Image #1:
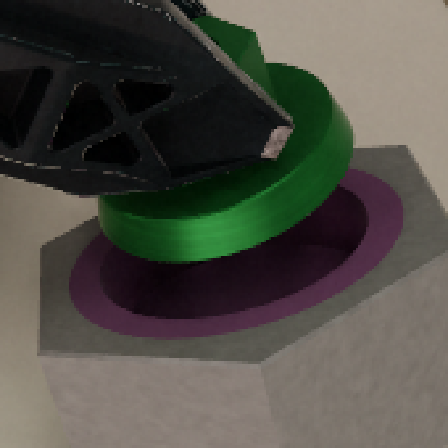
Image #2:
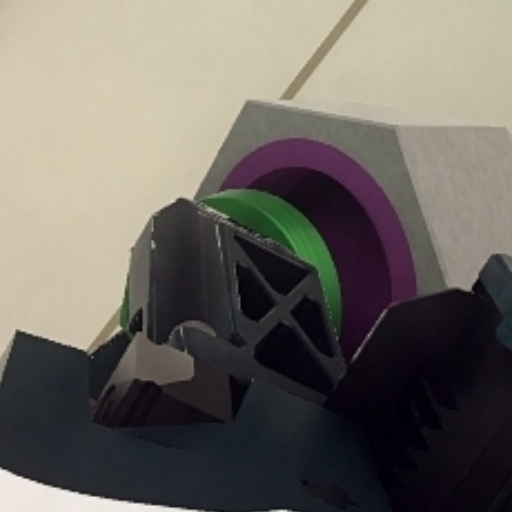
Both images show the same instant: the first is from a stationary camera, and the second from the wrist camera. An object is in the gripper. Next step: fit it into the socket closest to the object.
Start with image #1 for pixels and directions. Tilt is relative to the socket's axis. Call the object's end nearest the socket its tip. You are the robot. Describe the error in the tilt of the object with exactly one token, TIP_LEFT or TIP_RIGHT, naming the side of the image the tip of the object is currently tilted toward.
TIP_RIGHT

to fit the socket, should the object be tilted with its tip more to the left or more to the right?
left

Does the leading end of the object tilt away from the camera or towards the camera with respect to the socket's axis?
away

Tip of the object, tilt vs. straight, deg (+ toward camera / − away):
-11.1°

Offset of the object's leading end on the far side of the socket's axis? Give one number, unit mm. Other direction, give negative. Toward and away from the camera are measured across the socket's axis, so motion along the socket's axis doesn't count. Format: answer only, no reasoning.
+5.5
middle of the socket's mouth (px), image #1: [229, 243]
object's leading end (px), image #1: [221, 173]
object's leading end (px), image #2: [242, 303]
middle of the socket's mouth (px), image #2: [297, 283]
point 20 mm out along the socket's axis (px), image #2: [217, 293]
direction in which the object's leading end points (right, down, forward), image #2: [0.67, 0.12, 0.74]
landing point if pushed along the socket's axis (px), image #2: [279, 298]
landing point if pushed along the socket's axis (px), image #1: [234, 226]

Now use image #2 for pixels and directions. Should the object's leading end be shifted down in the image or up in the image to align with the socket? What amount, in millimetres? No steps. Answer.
2.4 mm up
